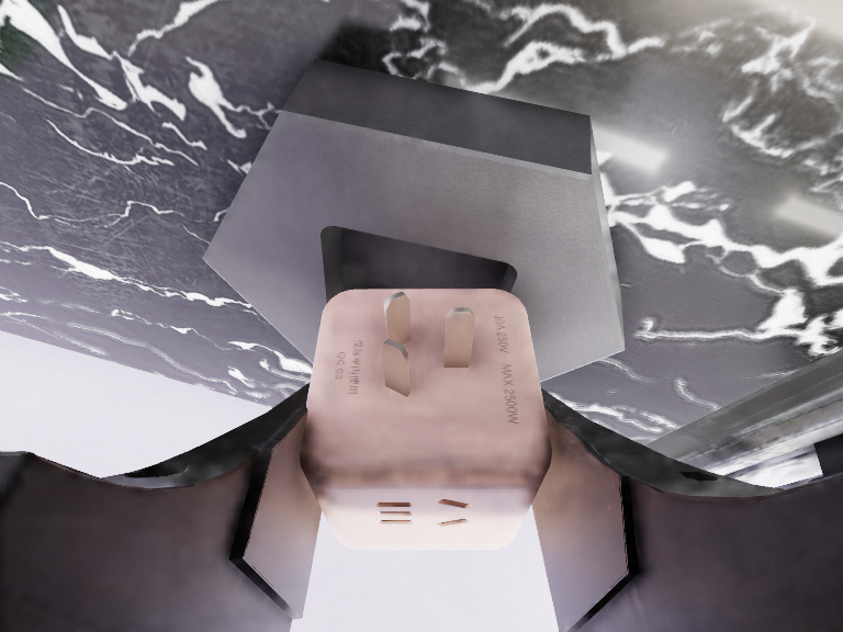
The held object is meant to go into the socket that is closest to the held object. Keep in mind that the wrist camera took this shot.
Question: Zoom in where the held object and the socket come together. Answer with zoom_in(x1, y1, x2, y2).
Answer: zoom_in(180, 142, 670, 632)
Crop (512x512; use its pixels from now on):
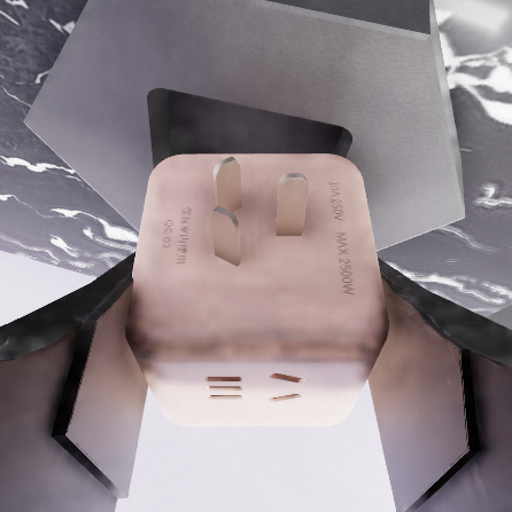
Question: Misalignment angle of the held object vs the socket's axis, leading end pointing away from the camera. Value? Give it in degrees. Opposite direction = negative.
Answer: +5.7
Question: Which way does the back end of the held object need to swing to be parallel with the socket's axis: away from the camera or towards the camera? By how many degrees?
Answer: Away, 5.7°
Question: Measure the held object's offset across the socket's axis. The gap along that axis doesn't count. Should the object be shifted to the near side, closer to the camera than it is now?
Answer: Yes
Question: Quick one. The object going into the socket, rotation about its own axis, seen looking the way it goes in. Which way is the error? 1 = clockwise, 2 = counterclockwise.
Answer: 2
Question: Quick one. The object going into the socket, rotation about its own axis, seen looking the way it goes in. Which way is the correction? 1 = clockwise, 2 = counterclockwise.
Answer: 1
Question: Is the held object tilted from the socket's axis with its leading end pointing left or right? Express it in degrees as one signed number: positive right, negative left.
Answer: -10.0
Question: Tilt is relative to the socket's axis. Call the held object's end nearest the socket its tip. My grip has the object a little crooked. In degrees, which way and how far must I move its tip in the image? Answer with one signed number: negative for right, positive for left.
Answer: -10.0°
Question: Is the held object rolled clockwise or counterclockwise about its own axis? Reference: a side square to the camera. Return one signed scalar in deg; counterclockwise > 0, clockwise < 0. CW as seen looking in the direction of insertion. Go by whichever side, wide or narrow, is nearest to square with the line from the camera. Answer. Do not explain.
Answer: -0.1
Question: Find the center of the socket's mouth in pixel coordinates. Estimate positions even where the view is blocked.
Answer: [241, 170]
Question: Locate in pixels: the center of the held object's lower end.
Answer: [255, 209]
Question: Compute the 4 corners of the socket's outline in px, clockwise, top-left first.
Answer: [145, 84], [357, 129], [312, 235], [156, 201]
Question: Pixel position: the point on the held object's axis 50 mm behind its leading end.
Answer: [256, 367]
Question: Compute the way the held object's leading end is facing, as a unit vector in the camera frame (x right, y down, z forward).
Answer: [0.00, -0.76, 0.64]
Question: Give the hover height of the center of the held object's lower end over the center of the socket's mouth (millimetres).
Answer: 9 mm
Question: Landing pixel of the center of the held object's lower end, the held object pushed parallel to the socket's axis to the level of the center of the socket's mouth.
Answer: [260, 186]
